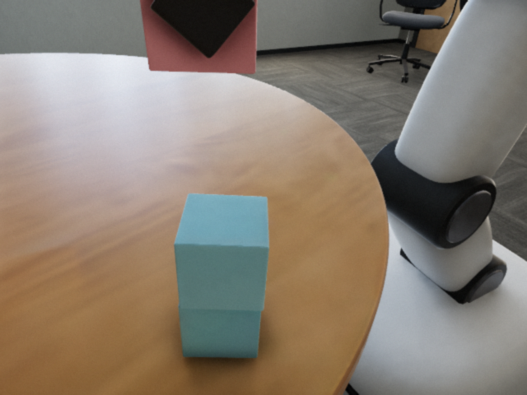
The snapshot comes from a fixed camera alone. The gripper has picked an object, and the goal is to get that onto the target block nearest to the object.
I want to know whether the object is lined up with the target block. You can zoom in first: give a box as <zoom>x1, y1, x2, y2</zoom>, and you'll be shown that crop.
<zoom>10, 0, 320, 310</zoom>
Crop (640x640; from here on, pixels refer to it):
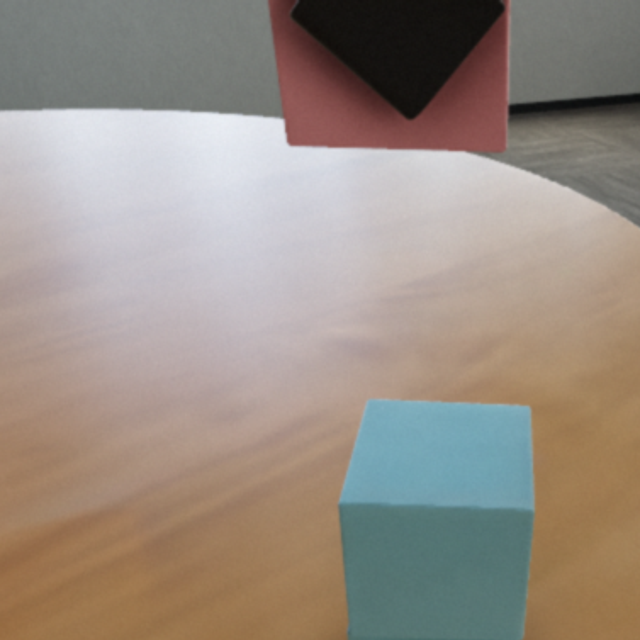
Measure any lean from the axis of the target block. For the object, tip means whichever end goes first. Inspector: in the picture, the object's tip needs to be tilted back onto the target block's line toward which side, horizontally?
Left
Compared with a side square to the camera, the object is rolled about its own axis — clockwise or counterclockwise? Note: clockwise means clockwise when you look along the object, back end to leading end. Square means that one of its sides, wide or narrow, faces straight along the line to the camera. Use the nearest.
clockwise
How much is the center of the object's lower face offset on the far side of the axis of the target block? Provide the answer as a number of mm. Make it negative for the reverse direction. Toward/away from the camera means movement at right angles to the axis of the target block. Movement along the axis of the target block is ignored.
17.6
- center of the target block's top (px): (443, 449)
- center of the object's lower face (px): (409, 122)
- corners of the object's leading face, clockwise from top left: (329, 97), (508, 102), (506, 153), (286, 147)
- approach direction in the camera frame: [-0.06, 0.83, 0.55]
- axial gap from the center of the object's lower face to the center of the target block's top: 48.8 mm
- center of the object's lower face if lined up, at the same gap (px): (444, 157)
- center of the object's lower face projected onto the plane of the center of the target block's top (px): (414, 393)
